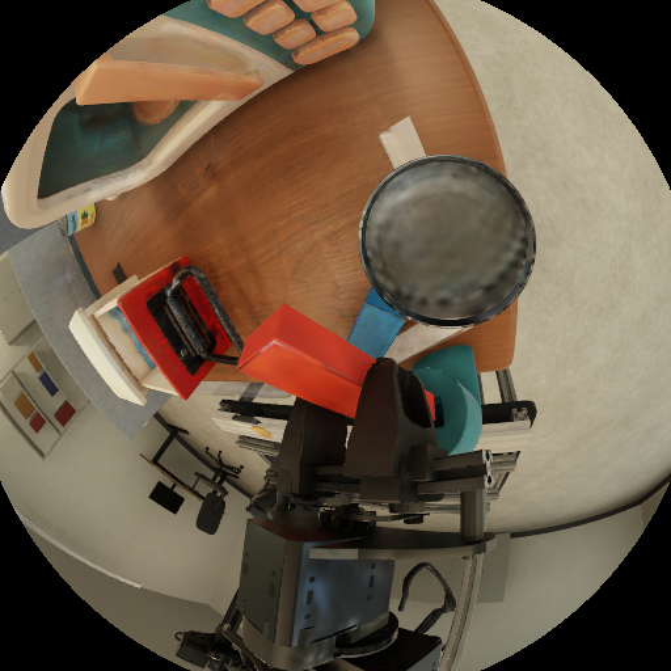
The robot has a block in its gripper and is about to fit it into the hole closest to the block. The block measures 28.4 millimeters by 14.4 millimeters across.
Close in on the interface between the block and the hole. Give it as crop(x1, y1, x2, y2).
crop(230, 270, 480, 520)
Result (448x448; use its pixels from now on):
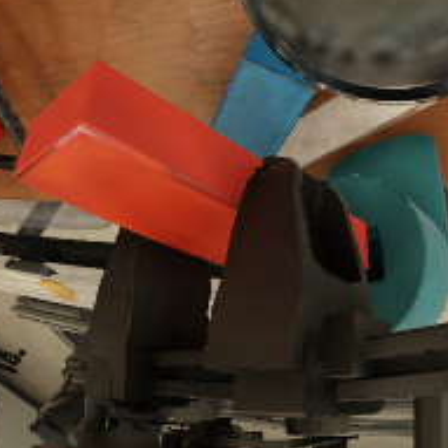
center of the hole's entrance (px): (335, 263)
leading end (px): (326, 257)
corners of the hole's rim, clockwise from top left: (292, 247), (379, 224), (385, 280), (293, 297)
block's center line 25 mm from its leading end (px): (273, 234)
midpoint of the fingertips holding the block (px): (228, 189)
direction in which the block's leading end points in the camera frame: [0.74, 0.45, 0.50]
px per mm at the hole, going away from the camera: 2.8
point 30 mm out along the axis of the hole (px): (283, 241)
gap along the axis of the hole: 6.8 mm
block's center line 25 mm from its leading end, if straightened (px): (279, 239)
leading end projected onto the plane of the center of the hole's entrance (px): (336, 262)
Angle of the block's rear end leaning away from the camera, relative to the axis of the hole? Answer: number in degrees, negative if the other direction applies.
6
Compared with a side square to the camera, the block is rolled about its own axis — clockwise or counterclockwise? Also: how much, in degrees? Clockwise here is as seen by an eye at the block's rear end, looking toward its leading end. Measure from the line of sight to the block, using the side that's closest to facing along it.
33° counterclockwise
